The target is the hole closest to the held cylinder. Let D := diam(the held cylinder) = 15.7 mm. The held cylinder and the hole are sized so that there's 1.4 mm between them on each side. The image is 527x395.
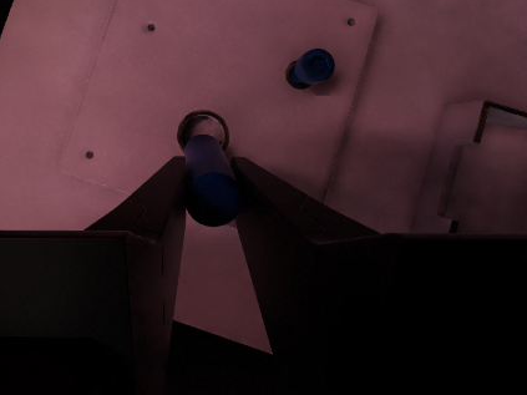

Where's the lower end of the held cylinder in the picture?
(203,152)
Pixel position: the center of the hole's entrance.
(203,136)
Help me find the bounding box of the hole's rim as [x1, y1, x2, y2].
[181, 114, 225, 157]
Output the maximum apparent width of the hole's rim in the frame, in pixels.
44
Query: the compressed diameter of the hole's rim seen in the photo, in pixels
43
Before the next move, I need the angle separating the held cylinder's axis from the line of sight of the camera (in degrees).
16
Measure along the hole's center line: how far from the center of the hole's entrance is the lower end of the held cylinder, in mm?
Hard to tell from nearly end-on: roughly 0 to 11 mm. A look from the side would help.
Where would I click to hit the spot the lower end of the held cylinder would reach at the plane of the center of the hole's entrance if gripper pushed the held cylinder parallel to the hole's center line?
(202,151)
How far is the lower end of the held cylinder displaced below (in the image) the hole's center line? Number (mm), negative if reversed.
7
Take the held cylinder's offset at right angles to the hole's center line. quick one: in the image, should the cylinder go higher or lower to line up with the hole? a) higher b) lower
a
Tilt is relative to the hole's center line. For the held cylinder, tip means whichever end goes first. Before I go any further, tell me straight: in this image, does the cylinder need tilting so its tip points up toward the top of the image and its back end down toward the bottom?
No
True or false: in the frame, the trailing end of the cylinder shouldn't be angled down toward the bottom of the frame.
True
